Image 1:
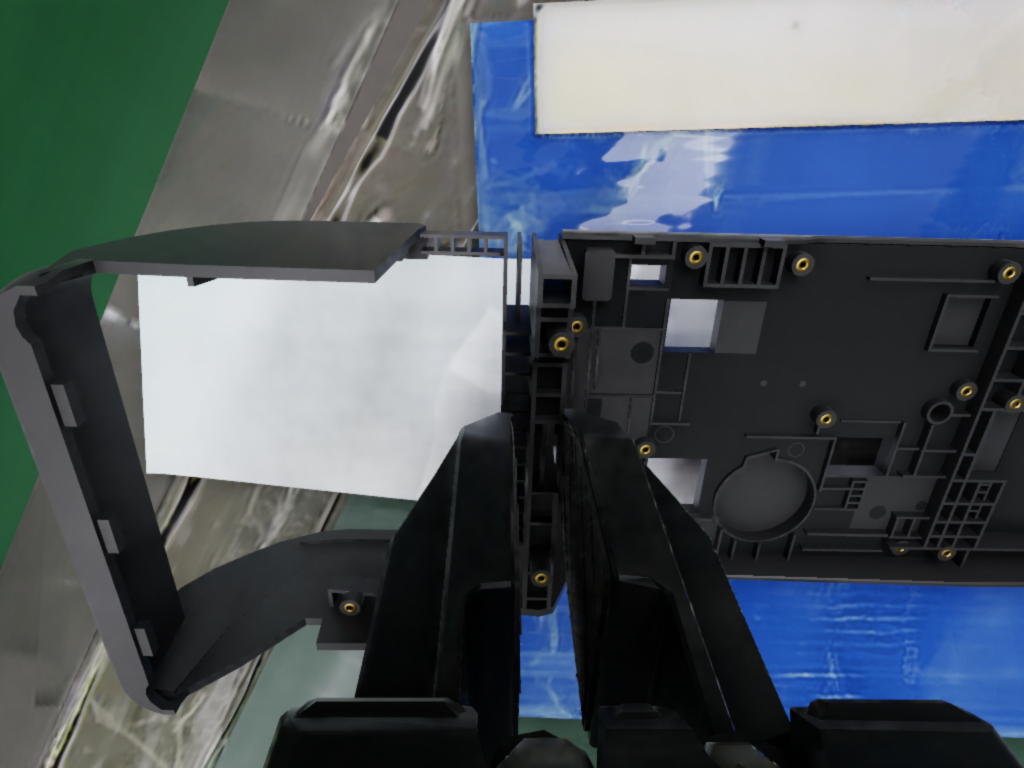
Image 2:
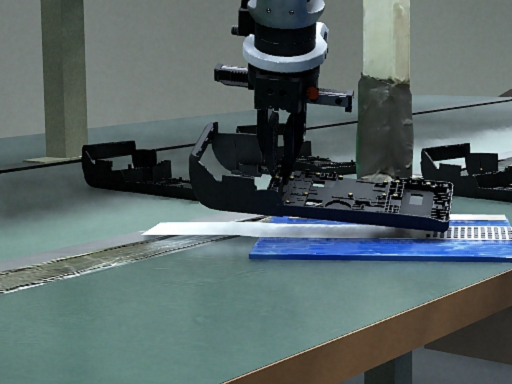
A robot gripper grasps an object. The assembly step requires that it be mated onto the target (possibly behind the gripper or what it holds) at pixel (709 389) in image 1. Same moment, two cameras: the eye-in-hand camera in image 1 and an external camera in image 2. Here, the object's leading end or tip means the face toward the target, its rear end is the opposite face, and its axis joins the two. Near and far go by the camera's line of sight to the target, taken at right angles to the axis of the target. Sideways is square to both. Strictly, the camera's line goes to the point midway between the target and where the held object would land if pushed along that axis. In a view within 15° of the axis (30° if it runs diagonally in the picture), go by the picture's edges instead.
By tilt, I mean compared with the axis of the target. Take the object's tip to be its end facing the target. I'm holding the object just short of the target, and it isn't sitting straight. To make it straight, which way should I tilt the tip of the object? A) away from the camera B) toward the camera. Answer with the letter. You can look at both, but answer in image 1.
A
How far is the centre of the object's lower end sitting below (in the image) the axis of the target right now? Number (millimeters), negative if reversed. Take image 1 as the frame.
0.9
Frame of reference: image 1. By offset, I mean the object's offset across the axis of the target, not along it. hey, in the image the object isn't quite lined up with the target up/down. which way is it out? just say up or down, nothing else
down
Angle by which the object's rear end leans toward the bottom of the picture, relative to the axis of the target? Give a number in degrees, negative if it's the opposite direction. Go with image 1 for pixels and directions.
14.2
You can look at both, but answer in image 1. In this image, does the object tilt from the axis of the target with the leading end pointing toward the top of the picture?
Yes
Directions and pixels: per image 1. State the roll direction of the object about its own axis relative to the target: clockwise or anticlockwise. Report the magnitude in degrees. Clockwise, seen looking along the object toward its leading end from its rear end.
1.0° clockwise
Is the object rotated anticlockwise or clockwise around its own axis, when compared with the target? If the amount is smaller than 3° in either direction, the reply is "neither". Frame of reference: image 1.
neither
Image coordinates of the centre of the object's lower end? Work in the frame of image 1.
[738, 407]
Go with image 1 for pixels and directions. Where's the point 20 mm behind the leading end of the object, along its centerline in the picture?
[777, 455]
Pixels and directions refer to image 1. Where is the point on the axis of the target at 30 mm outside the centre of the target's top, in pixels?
[746, 406]
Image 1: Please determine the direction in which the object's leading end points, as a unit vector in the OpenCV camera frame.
[0.00, -0.42, 0.91]
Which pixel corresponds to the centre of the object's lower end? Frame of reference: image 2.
[332, 201]
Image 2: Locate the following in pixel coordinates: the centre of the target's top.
[332, 230]
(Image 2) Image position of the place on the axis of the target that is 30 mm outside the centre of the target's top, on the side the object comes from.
[332, 195]
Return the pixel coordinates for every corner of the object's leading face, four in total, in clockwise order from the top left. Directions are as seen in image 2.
[227, 171], [452, 193], [447, 234], [208, 209]
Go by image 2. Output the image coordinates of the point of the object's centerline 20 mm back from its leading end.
[333, 179]
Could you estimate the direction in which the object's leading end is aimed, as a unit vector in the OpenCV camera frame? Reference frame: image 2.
[-0.02, 0.90, 0.44]
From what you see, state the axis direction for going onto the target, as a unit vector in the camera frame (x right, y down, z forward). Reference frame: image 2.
[0.01, 0.99, 0.14]
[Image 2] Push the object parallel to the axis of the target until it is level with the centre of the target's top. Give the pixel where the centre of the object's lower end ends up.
[332, 230]
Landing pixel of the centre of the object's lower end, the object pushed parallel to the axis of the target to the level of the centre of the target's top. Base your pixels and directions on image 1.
[708, 392]
